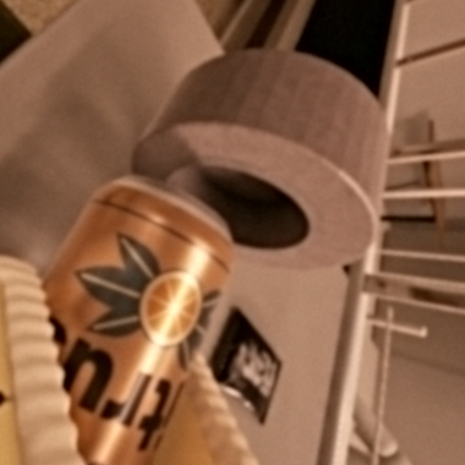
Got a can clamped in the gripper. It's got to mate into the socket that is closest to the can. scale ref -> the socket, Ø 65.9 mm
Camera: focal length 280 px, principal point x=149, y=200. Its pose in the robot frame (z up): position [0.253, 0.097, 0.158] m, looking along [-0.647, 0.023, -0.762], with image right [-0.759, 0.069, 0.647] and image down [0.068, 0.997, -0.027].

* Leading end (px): x=172, y=208
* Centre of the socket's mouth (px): x=230, y=212
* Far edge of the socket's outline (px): x=214, y=236
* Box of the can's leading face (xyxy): [119, 174, 231, 238]
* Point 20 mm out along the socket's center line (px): x=215, y=249
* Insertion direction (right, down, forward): [0.45, -0.79, 0.41]
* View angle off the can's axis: 74 degrees
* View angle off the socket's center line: 61 degrees
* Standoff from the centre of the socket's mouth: 14 mm
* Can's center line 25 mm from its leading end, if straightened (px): x=146, y=258
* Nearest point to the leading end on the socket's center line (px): x=220, y=238
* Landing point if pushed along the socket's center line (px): x=185, y=184
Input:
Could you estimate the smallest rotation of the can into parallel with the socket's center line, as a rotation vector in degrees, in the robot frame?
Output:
[5, -4, -6]
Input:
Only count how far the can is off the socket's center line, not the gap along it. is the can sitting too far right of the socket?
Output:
no
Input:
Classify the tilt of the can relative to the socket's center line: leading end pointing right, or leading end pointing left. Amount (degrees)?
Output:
0 degrees
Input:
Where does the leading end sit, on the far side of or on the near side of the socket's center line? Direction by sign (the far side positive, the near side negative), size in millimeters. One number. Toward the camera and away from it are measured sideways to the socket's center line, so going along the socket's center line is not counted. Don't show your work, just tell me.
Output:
-7
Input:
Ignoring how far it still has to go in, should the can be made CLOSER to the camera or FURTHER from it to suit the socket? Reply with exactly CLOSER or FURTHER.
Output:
FURTHER
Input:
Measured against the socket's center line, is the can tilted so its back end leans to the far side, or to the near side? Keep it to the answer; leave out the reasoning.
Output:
Far side
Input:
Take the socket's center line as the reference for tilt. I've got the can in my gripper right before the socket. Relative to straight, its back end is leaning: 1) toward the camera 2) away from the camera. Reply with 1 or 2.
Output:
2
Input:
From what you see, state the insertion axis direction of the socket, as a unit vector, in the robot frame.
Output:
[-0.66, -0.75, 0.00]
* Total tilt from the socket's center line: 9 degrees
